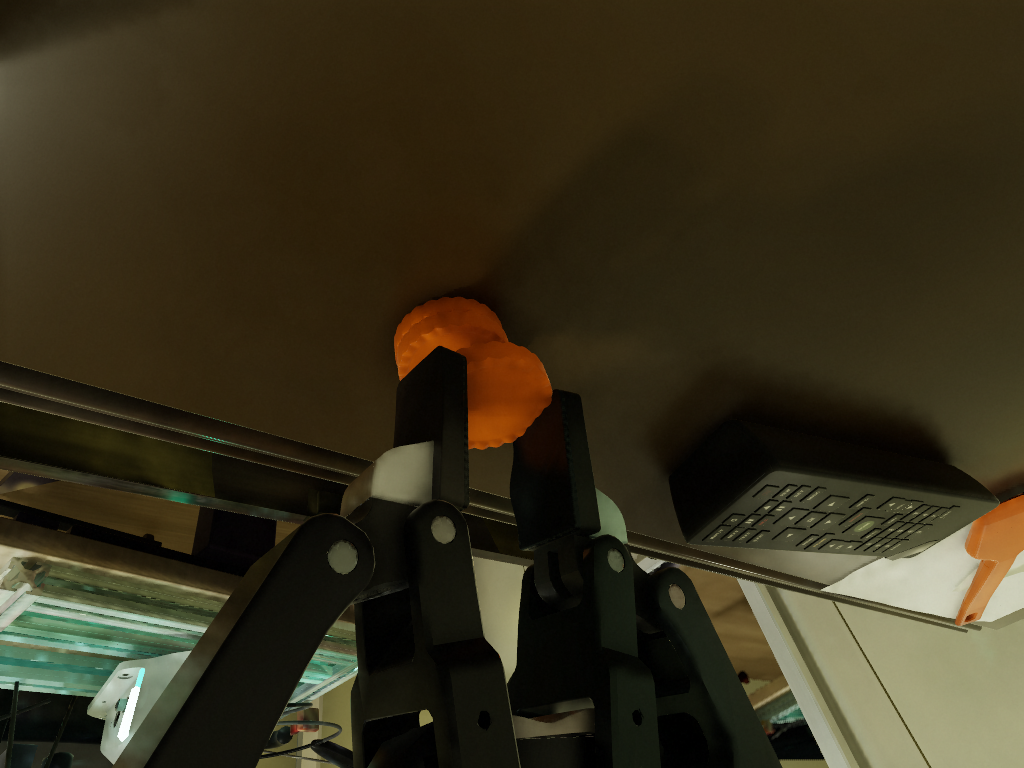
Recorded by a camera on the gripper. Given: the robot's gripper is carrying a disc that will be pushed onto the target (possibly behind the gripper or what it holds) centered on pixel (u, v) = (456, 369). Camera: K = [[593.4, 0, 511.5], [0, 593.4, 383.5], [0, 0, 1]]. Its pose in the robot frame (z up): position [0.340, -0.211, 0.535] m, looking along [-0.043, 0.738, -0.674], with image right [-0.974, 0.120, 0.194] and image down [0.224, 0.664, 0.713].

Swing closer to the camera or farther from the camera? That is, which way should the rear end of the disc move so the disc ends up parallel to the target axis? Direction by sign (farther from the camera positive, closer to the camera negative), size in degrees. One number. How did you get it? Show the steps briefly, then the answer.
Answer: Leading end at [485, 389]
10 mm back along its center line: [492, 417]
If it were straight, that would be at [491, 418]
The difference has a component of 0.9 px closer to the camera
At about 2.62 px/mm, that's 0.9 / 2.62 = 0.3 mm
Its rear end leans asin(0.3 / 10) = 2° that way, so its leading end points farther from the camera
So: 2

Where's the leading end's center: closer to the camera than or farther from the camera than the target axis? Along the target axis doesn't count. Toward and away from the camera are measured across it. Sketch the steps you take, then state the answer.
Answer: Leading end at [485, 389], target at [456, 369]
Gap along the axis ≈ 14.7 mm
Pushed straight on, it lands at [476, 350]
Its miss has a component of 15.2 px closer to the camera
Scale that way ≈ 2.6 px/mm
Offset = 15.2 / 2.6 = 5.8 mm
So: closer

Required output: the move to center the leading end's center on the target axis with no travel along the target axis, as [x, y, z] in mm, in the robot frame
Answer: [6.5, 5.6, 0.0]

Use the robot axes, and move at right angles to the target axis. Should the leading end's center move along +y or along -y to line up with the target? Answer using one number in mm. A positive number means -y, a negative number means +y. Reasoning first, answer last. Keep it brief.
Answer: Move right ≈ -6.3 mm, along [-1.00, 0.03, 0.00]
Move farther from the camera ≈ 5.9 mm, along [0.03, 1.00, 0.00]
y: -6.3 × 0.03 + 5.9 × 1.0 = 5.7 mm
So: -5.7

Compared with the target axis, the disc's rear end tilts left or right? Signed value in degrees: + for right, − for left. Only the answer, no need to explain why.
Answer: 2

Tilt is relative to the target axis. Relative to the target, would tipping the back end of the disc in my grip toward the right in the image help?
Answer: No

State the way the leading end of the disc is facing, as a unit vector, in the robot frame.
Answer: [0.03, 0.03, -1.00]

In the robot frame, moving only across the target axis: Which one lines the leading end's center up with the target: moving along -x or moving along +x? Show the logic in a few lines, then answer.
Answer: Move right ≈ -6.3 mm, along [-1.00, 0.03, 0.00]
Move farther from the camera ≈ 5.9 mm, along [0.03, 1.00, 0.00]
x: -6.3 × -1.0 + 5.9 × 0.03 = 6.5 mm
So: +x

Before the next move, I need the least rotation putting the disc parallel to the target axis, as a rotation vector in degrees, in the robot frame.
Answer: [-2, 2, 0]

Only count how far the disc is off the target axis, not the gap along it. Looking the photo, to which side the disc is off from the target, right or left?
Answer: Right

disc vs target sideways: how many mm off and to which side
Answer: 6.3 mm, right

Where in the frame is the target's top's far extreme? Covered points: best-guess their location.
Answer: [465, 406]

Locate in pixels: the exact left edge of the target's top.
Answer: [399, 381]

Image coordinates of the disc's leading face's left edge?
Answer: [423, 403]

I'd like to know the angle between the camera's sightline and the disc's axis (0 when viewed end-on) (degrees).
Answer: 46

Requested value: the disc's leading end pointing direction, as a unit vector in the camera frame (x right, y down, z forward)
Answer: [-0.22, -0.68, 0.70]

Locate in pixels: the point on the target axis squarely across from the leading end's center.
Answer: [464, 408]
